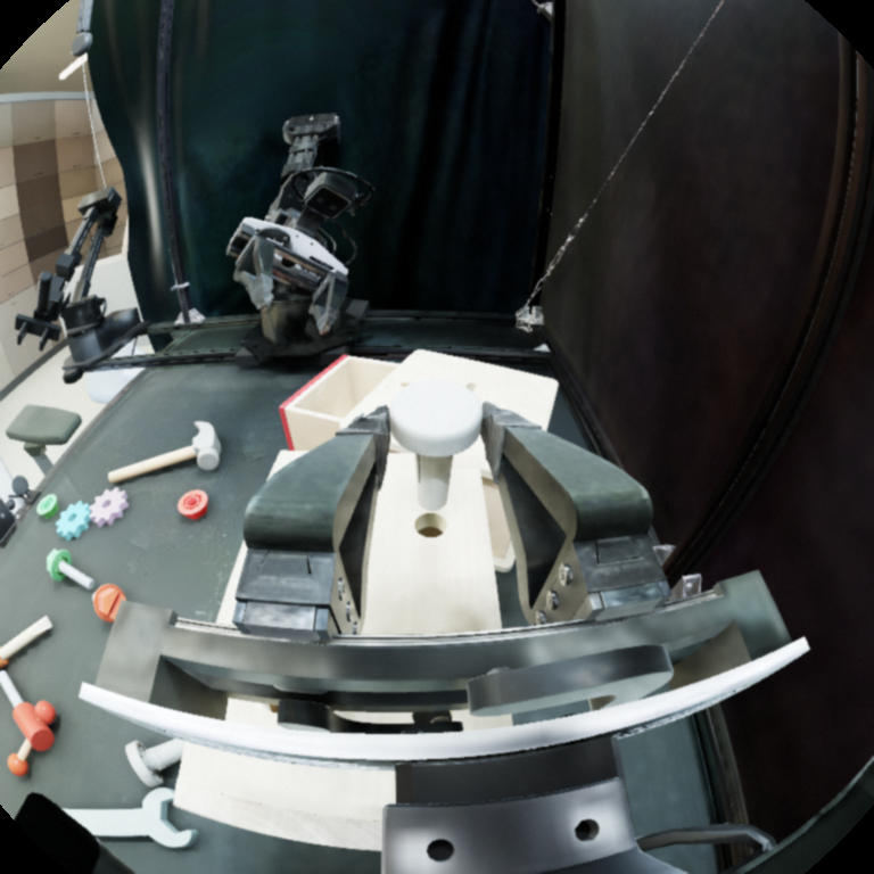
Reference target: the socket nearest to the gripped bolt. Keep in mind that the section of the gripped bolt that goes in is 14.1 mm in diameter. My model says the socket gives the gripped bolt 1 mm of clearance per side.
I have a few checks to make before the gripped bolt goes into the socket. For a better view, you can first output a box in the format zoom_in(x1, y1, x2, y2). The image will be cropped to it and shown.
zoom_in(290, 360, 500, 570)
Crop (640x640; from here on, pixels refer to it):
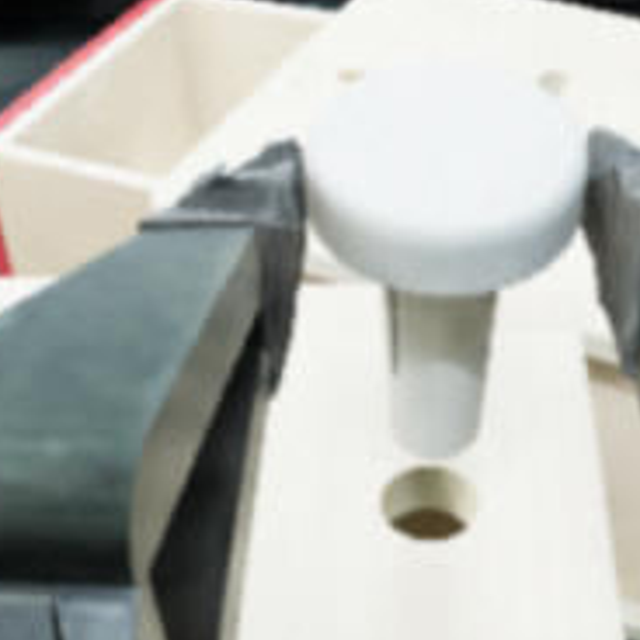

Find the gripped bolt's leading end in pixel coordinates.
(434, 424)

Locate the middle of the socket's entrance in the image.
(429, 502)

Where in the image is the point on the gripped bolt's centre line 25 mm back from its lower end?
(439, 312)

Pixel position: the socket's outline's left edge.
(380, 500)

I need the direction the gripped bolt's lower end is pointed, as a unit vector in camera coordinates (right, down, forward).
[-0.04, 0.72, 0.69]

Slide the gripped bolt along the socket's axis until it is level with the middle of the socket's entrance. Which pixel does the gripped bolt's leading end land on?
(430, 521)

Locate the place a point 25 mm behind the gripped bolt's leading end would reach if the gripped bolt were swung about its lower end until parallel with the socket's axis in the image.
(440, 299)

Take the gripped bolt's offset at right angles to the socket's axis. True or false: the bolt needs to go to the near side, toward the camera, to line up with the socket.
False

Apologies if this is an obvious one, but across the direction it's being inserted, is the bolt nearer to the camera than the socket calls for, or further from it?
nearer

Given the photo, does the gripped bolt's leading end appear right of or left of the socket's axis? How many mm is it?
0.2 mm right

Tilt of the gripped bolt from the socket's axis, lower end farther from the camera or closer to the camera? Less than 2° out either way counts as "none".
Farther

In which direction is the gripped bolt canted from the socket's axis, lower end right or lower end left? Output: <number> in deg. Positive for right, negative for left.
0.0

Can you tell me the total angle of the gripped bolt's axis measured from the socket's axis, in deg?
6.0
